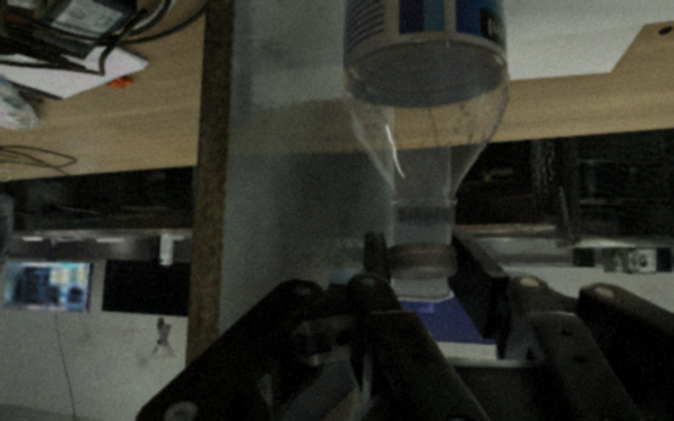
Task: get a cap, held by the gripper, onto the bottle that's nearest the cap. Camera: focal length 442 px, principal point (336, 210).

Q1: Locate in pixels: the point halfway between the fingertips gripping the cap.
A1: (415, 255)

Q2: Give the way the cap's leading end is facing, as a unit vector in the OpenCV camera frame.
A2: [-0.01, -0.96, 0.29]

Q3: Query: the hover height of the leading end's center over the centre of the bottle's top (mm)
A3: 11 mm

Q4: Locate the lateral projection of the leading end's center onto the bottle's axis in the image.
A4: (423, 251)

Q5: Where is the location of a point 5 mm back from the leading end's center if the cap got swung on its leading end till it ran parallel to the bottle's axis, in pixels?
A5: (419, 263)

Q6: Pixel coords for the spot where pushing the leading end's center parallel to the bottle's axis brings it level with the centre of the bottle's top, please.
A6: (419, 221)

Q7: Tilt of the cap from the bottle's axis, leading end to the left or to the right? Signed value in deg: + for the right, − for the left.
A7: -3

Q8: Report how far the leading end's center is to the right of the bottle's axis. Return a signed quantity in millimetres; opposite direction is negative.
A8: -2

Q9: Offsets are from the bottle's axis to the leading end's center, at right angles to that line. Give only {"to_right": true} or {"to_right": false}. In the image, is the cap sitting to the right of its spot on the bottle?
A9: {"to_right": false}

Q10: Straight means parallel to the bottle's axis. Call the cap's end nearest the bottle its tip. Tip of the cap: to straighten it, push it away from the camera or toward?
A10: Toward

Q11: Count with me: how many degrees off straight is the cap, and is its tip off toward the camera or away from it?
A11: 9 degrees, away from the camera.

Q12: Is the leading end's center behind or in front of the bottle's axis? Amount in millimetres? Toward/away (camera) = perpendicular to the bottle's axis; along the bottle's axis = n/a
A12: Unclear from this view: probably between 30 mm in front and 7 mm in front. I'd look again from closer, or from another side.

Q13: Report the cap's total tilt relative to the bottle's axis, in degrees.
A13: 10 degrees
